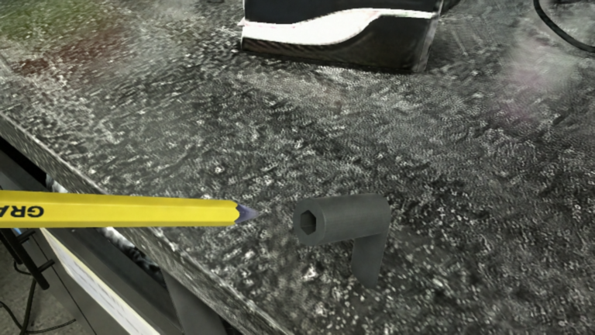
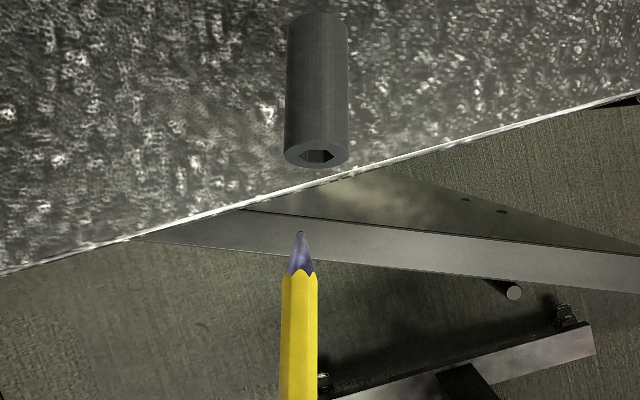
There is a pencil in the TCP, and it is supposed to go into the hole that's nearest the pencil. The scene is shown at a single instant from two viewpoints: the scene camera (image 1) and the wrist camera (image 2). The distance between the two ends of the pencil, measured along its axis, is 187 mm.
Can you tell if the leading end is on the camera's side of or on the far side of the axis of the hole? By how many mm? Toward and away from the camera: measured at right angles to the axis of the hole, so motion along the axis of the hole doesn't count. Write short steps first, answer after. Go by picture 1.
Picture 1: leading end at (258, 213), hole at (308, 222)
Picture 2: leading end at (300, 231), hole at (316, 156)
Let g be the gap along the axis, d the offset away from picture 1's camera, and s the offset downward in picture 1
s ≈ -4.9 mm
In picture 1 it looks 15.2 mm out along the axis: 0.74 g + 0.68 d + 0.02 s = 15.2
In picture 2 it looks -3.4 mm across the axis (right is positive): -0.77 d + 0.64 s = -3.4
Solving: g = 20.4 mm, d = 0.3 mm
Answer: 0.3 mm to the far side
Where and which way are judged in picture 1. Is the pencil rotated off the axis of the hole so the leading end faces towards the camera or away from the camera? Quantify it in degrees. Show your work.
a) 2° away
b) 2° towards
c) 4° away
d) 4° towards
If it were straight, the pencil would be seen about 54° from end-on
It's seen about 50° from end-on
Its tail end leans 54 - 50 = 4° towards the camera, so its leading end points away from the camera
Answer: c
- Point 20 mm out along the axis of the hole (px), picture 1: (261, 228)
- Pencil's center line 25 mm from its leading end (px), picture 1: (188, 212)
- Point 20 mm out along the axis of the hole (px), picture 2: (315, 234)
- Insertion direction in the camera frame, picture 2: [0.00, -0.95, 0.32]
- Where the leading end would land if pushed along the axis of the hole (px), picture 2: (302, 150)
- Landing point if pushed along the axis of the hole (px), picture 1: (305, 208)
